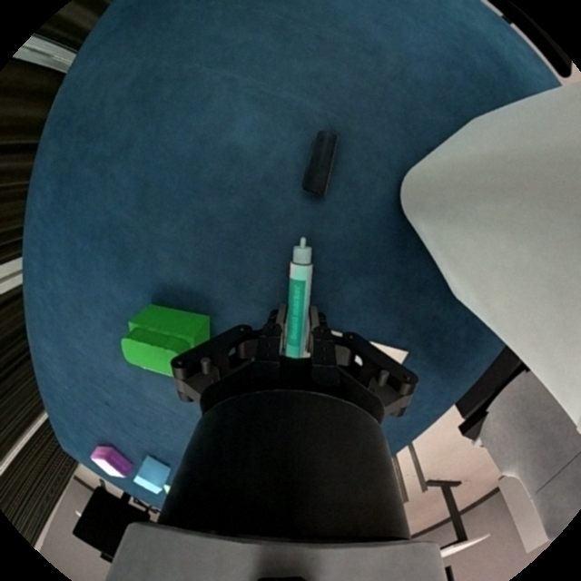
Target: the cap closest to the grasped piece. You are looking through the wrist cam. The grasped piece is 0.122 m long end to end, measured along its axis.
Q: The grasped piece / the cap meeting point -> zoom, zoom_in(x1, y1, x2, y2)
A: zoom_in(230, 170, 360, 300)
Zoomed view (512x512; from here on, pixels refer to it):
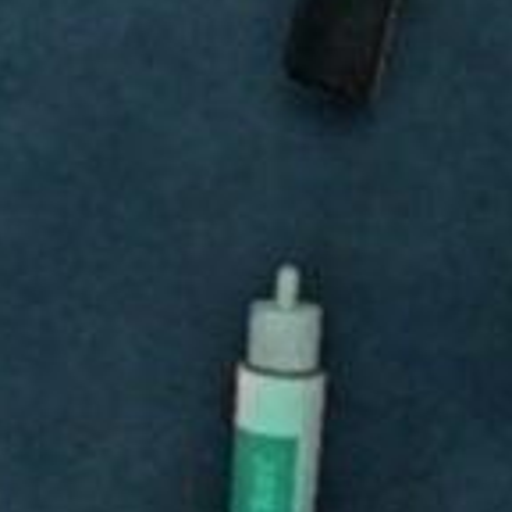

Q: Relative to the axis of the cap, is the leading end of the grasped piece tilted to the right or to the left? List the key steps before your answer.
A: Leading end at (288, 266)
30 mm back along its center line: (278, 424)
If it were straight, that would be at (251, 419)
The difference has a component of 26.7 px to the right
At about 5.26 px/mm, that's 26.7 / 5.26 = 5.1 mm
Its rear end leans asin(5.1 / 30) = 10° that way, so its leading end points to the left
Final answer: Left
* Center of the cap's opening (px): (329, 88)
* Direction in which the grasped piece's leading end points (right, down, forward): [0.05, -0.94, -0.33]
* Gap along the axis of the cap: 33.1 mm
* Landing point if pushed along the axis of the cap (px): (331, 89)
